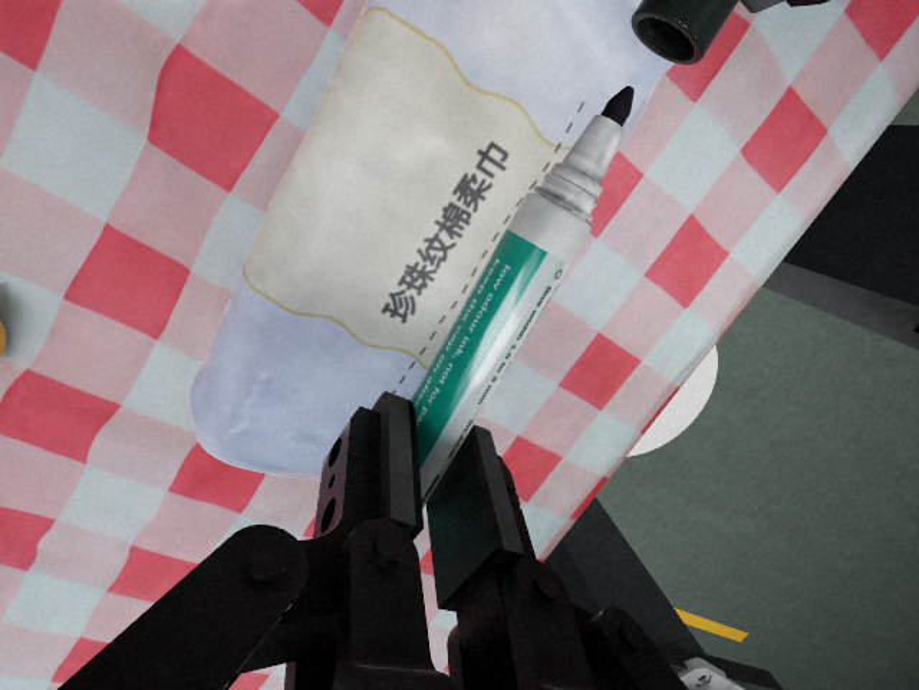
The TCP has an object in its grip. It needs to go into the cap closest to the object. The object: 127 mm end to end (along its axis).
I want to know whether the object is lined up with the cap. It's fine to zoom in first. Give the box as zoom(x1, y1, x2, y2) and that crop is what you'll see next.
zoom(440, 0, 750, 310)
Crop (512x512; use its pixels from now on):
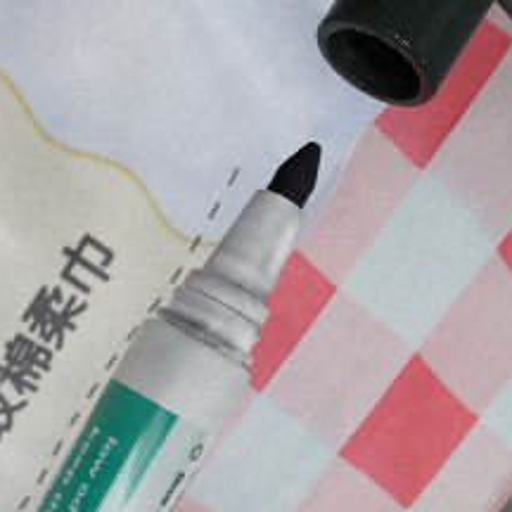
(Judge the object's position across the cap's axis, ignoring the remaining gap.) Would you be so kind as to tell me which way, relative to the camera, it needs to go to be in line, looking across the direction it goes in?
Away from the camera
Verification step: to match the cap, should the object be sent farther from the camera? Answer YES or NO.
YES
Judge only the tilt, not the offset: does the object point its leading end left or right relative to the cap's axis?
Left
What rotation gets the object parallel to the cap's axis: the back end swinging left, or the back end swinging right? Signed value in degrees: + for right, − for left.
-3
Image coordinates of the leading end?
[315, 144]
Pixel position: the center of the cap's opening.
[373, 65]
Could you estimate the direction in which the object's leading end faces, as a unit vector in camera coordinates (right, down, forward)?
[0.48, -0.84, -0.24]
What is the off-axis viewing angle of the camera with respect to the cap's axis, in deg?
68°
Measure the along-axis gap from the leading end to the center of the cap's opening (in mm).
11.5 mm
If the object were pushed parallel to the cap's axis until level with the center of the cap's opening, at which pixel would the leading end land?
[375, 52]
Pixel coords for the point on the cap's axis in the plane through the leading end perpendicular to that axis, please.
[315, 154]
